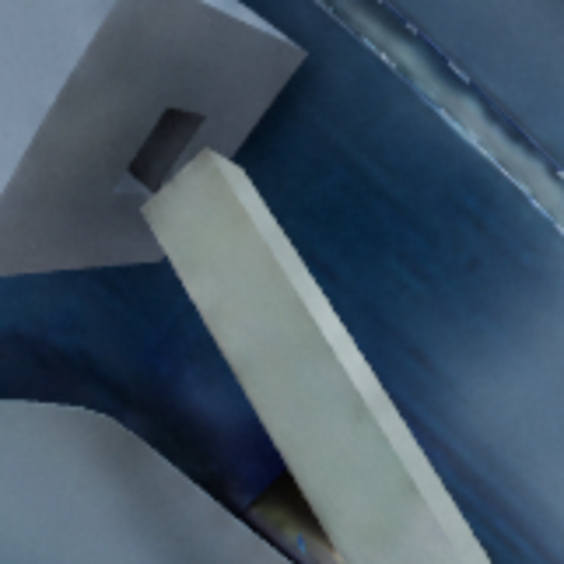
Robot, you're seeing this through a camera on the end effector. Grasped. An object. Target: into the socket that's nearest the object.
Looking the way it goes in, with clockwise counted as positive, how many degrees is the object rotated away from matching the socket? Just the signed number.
+7
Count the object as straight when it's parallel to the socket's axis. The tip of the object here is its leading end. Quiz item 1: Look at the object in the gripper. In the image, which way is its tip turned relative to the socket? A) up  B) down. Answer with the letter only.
A
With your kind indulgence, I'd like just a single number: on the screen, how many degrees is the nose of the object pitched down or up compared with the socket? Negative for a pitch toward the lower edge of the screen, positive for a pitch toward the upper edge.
+13°
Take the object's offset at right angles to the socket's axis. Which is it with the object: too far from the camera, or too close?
Too close to the camera, 5 mm.
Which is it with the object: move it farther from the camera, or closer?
Move it farther from the camera, 5 mm.
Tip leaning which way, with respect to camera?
Away from the camera.
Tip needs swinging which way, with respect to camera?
Toward the camera.
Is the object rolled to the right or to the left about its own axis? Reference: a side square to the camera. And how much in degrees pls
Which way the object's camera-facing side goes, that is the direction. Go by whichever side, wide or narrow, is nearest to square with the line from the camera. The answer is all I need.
Left, 21 deg
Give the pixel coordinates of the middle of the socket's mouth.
x=160, y=153
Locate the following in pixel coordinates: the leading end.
x=191, y=187
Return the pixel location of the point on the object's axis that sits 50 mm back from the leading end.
x=291, y=353
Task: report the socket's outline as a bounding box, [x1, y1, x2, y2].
[111, 106, 207, 194]
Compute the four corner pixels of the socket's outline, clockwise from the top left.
x=167, y=106, x=207, y=115, x=153, y=194, x=111, y=193
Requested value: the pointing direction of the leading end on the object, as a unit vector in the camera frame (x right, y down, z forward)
[-0.49, -0.80, 0.35]
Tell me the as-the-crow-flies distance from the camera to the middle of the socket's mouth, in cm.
20.3 cm
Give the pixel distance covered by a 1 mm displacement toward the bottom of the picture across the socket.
4.1
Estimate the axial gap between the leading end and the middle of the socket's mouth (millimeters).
15 mm
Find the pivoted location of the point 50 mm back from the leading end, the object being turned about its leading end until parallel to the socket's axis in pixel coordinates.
x=346, y=329
